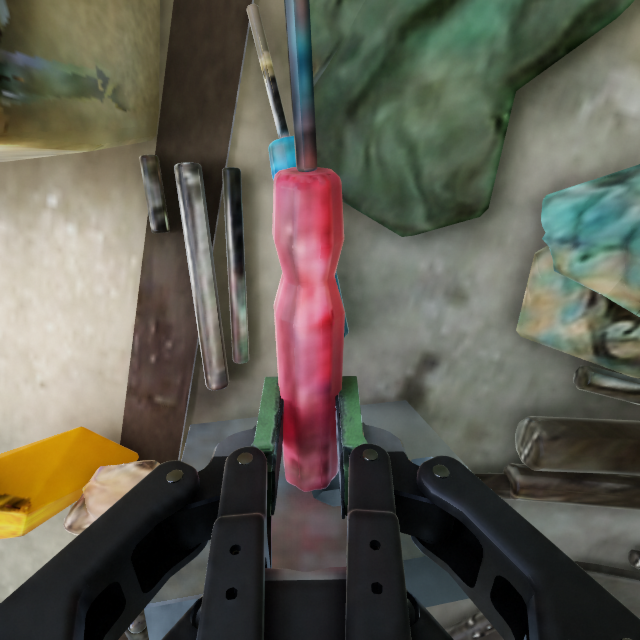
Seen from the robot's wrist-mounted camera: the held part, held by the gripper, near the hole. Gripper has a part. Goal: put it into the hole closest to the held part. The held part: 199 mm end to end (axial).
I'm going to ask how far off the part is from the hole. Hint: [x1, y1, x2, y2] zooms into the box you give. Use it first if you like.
[170, 310, 440, 580]
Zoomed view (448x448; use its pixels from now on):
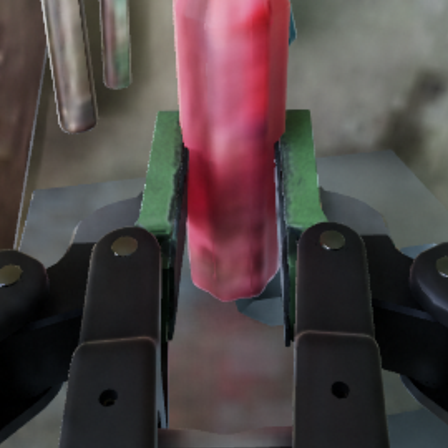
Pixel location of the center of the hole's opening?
(279, 293)
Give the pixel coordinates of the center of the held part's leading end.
(234, 267)
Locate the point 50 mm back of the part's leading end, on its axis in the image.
(230, 117)
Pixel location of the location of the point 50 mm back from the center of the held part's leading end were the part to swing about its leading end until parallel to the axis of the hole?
(226, 86)
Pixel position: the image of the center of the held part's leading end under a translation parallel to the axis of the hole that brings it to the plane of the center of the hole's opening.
(235, 293)
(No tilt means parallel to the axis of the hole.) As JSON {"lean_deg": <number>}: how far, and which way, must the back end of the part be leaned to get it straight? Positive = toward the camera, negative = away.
{"lean_deg": -17}
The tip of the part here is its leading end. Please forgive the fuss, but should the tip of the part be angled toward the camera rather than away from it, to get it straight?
Yes
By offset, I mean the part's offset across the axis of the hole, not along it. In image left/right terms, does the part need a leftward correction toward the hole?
No
